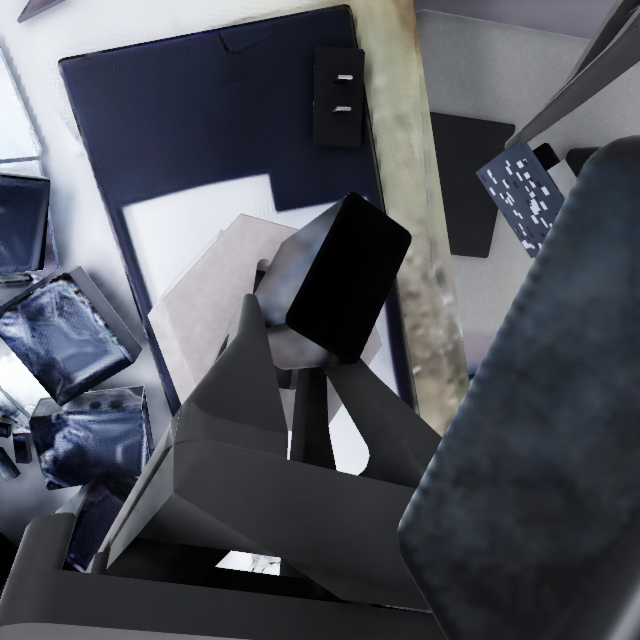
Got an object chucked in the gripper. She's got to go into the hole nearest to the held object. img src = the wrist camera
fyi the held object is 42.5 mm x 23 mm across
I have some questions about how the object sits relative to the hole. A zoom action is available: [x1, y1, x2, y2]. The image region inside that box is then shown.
[140, 170, 480, 510]
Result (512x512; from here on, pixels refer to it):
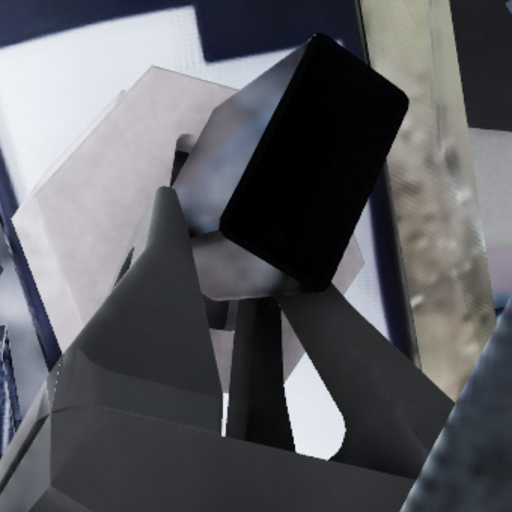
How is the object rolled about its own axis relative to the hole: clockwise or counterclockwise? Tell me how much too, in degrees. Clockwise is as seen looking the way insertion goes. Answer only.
19° clockwise
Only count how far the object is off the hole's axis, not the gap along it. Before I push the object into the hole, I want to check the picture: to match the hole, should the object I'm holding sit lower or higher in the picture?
lower
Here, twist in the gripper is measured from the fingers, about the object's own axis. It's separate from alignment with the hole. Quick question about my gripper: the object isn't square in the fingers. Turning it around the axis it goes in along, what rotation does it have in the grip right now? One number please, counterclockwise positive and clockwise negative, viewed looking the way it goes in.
-12°
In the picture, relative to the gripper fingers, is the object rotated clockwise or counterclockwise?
It's rotated clockwise.
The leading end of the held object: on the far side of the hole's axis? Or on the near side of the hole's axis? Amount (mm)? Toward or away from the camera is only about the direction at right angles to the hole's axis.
2.8 mm to the far side
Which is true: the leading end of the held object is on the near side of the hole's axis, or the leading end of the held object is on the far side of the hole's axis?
far side
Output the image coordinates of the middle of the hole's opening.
(214,233)
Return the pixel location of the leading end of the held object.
(217,201)
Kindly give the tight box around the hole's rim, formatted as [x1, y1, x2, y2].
[149, 130, 273, 334]
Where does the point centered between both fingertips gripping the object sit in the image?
(211,225)
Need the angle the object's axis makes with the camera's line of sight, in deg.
23
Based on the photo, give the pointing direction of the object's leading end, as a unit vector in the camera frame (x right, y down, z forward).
[-0.42, 0.12, 0.90]
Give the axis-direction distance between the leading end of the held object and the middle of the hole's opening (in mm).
1.7
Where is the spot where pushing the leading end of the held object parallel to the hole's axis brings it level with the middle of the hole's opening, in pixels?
(215,202)
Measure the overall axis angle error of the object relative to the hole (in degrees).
0
